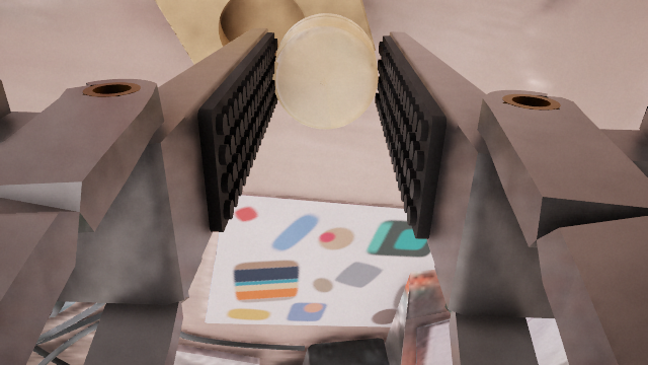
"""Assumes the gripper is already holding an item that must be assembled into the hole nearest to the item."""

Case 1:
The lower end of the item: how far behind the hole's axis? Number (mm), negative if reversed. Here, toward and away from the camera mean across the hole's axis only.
-1
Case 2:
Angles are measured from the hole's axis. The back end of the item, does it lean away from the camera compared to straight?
No
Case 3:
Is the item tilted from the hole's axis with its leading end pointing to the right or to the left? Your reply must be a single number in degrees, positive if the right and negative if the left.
6.5
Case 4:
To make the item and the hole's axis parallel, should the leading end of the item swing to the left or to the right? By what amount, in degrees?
6.5 degrees left
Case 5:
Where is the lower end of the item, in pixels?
(326, 64)
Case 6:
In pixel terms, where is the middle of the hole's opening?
(263, 32)
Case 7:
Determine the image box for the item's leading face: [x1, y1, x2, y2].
[276, 12, 375, 111]
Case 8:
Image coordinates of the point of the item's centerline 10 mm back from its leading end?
(325, 74)
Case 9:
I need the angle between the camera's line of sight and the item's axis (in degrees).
15.3
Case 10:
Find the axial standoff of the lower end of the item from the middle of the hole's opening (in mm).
30
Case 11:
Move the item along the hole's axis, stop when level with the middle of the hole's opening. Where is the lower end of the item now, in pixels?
(315, 21)
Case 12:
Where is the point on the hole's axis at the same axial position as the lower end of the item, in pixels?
(266, 77)
